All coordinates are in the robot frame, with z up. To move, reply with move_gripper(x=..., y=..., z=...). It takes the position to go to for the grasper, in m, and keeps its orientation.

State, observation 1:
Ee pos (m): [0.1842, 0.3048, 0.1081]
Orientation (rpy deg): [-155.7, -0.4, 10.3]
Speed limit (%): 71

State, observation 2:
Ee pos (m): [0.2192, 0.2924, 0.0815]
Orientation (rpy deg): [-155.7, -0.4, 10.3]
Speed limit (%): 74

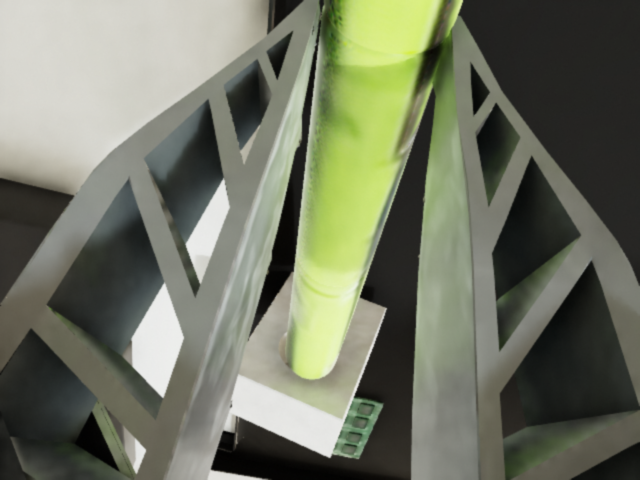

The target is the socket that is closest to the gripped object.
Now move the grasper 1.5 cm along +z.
move_gripper(x=0.2192, y=0.2924, z=0.0965)
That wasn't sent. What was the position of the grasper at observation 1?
[0.1842, 0.3048, 0.1081]
